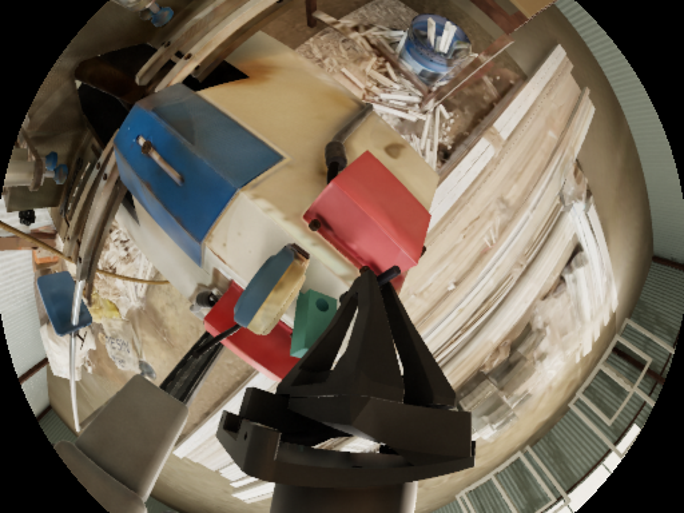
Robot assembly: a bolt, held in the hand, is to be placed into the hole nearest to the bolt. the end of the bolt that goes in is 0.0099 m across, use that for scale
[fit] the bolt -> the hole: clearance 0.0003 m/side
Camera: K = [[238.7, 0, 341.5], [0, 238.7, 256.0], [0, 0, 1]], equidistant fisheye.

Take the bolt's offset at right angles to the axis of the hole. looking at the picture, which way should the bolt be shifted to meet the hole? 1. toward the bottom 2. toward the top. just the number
2
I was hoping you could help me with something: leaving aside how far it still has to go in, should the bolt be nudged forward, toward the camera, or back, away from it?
forward
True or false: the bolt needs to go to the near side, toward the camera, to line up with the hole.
True
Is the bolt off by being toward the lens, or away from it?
Away from the lens, 2.1 mm.
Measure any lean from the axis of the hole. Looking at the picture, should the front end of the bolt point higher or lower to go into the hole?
lower
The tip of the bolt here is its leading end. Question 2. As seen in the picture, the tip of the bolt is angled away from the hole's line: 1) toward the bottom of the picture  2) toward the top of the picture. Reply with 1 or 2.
2
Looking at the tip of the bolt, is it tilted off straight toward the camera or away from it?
Away
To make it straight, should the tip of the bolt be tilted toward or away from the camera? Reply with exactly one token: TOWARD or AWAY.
TOWARD
